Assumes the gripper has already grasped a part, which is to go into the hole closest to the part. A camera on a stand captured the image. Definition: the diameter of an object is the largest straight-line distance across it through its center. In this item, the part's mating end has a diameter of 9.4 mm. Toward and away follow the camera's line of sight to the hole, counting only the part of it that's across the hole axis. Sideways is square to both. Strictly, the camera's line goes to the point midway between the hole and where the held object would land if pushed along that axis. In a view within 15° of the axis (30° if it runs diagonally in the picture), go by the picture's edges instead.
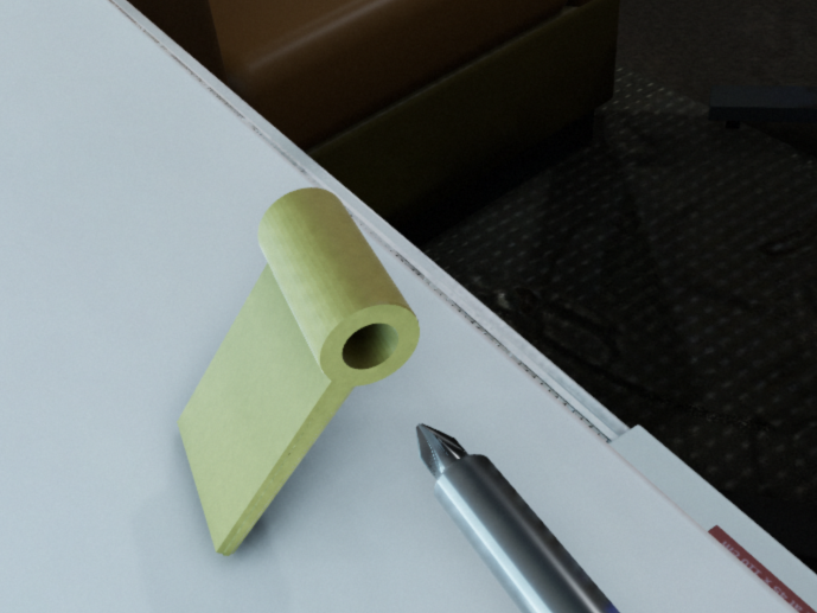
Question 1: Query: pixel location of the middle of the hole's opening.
[370, 346]
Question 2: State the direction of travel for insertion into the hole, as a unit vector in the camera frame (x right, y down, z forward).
[-0.32, -0.61, 0.72]
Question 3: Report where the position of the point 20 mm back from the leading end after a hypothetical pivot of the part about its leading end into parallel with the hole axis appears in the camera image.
[480, 533]
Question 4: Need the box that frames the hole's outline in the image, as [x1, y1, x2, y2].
[342, 323, 398, 369]
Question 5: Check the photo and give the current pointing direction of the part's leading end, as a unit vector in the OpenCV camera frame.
[-0.44, -0.55, 0.71]
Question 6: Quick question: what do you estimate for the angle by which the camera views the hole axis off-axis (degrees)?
48.3
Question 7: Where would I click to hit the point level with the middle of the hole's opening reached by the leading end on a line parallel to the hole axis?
[371, 342]
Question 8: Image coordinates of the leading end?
[419, 425]
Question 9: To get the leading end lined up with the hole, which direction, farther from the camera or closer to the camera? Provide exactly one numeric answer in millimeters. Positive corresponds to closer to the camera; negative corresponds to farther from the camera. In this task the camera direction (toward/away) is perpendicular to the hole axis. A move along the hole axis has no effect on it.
-0.7
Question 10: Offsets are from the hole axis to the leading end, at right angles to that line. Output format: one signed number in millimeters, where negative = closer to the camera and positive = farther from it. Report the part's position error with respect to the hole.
-0.7
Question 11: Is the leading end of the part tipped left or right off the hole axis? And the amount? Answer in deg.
7.4° left
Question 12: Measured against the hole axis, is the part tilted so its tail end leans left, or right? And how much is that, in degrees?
7.4° right
